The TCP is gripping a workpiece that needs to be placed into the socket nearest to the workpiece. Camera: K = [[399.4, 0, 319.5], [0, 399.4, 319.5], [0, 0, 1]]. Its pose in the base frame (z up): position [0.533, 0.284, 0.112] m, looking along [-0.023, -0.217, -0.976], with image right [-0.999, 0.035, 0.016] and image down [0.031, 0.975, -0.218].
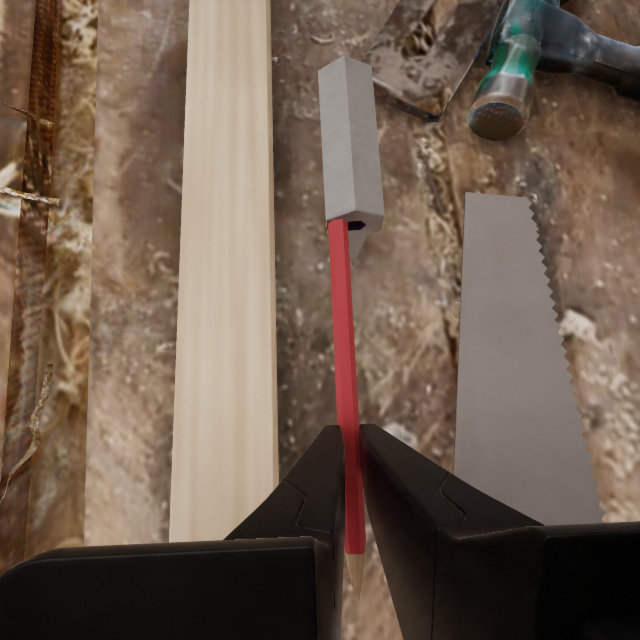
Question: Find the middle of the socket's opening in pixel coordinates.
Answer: (354, 225)

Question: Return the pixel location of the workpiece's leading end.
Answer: (337, 223)

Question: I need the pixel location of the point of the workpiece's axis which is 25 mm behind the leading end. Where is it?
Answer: (341, 300)

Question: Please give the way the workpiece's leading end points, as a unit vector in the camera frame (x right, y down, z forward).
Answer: [-0.04, -0.97, 0.23]

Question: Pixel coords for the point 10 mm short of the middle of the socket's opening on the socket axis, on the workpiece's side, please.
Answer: (356, 254)

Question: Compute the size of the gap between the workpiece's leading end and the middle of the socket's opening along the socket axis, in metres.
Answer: 0.0025

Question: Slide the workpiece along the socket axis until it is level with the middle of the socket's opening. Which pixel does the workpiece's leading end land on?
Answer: (337, 216)

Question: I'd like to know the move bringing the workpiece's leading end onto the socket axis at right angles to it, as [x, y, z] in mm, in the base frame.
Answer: [-6.2, -0.1, -7.3]

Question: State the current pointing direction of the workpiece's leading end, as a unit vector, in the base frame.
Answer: [0.00, -1.00, -0.01]

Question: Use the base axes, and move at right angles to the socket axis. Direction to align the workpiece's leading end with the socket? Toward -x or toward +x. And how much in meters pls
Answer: 0.0062 m -x

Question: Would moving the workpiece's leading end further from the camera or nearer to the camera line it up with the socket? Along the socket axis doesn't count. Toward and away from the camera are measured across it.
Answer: further

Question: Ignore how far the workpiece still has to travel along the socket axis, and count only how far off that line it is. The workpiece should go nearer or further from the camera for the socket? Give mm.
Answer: Further, 7.9 mm.

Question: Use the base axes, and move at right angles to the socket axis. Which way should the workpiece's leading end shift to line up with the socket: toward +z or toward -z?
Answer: -z
